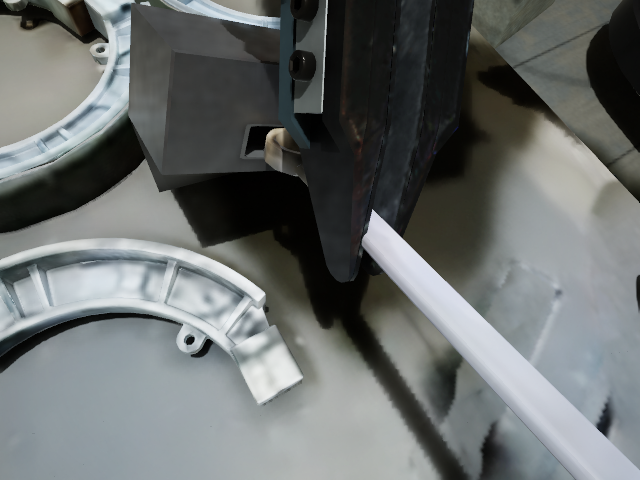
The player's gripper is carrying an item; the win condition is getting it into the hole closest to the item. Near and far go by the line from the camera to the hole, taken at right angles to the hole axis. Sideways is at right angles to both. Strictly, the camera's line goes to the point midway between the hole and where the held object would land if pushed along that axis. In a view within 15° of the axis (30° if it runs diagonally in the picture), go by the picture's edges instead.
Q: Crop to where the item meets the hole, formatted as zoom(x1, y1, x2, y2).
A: zoom(170, 70, 430, 330)
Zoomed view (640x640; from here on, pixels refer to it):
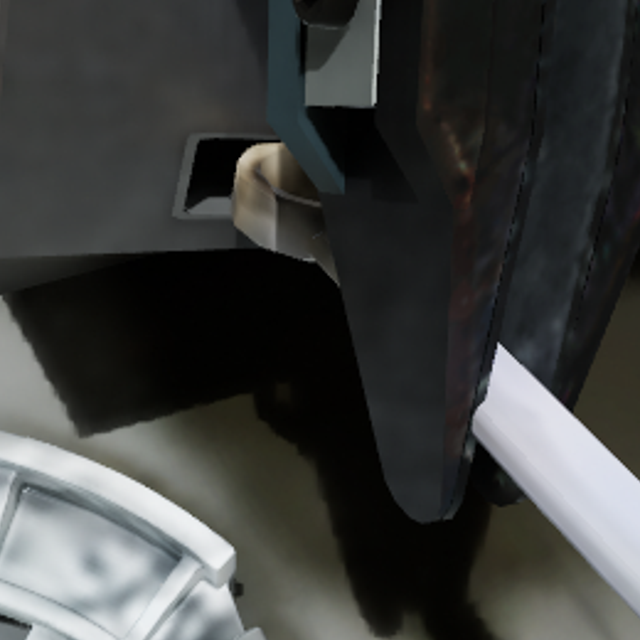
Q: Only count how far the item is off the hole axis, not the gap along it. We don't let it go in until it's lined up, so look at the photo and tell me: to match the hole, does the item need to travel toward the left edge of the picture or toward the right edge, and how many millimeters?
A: Toward the left edge, 1 mm
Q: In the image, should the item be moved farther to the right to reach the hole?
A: No
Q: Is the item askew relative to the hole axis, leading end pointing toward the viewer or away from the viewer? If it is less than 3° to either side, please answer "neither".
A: neither
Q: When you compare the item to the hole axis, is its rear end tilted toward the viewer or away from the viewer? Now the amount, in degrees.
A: toward, 1°
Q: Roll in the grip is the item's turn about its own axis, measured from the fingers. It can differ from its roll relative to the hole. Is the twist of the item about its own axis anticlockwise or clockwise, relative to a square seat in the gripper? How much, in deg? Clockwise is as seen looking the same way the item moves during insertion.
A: anticlockwise, 4°
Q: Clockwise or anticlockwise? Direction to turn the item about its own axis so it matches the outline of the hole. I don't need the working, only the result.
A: clockwise
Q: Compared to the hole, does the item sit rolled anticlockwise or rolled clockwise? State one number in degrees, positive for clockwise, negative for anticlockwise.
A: -3
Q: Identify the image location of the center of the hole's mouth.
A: [270, 178]
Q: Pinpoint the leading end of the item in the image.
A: [275, 164]
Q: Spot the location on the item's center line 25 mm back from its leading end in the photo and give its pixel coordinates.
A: [389, 283]
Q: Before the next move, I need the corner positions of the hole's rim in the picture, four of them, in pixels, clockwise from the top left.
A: [198, 137], [353, 141], [332, 213], [181, 216]
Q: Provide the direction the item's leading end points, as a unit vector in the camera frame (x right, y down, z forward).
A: [-0.51, -0.62, 0.60]
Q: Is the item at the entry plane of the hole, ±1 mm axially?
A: yes
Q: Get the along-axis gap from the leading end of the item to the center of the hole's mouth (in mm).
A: 0 mm
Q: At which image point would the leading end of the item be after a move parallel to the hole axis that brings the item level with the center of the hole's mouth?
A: [273, 162]
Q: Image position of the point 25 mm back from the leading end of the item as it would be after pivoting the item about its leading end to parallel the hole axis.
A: [392, 285]
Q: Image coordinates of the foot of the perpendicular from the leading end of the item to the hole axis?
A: [271, 179]
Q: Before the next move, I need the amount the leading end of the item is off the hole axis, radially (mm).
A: 2 mm
